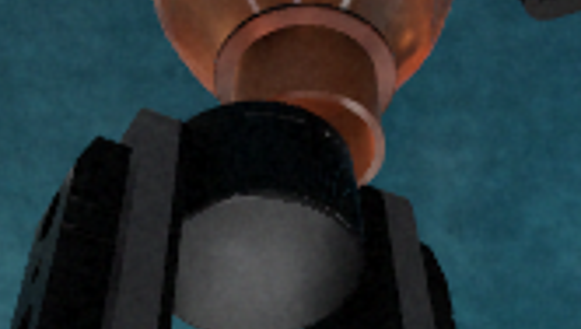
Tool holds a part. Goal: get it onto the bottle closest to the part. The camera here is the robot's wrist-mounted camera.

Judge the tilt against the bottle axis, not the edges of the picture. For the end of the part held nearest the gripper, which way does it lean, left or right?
right
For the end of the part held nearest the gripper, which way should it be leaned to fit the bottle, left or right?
left
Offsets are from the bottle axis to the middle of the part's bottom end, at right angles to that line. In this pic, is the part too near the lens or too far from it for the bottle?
Too near
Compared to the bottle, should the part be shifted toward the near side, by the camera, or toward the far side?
Toward the far side, 3 mm.
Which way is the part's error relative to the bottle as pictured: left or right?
Left
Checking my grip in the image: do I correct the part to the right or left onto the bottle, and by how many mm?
Right, 8 mm
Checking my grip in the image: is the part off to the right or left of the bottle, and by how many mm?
Left, 8 mm
